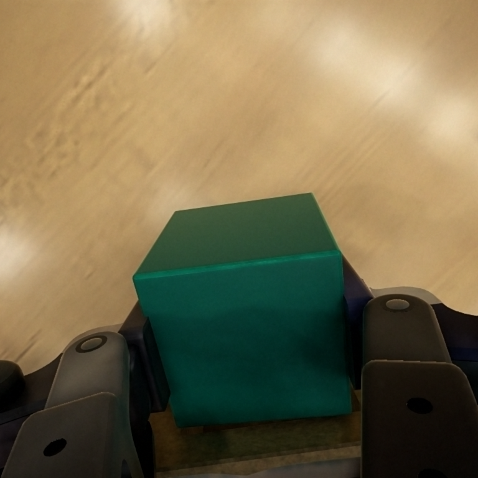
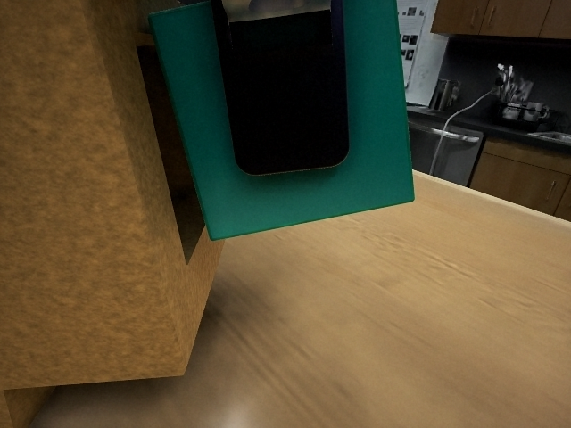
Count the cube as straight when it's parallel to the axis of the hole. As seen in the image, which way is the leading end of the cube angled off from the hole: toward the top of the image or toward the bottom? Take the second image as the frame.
bottom
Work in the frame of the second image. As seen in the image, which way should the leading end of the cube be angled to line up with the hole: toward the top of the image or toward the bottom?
top
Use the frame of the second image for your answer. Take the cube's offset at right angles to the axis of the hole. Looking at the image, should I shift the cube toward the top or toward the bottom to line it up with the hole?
Shift it toward the bottom of the image.
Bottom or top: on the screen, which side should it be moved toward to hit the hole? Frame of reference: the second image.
bottom
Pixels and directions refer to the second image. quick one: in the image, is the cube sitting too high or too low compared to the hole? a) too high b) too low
a
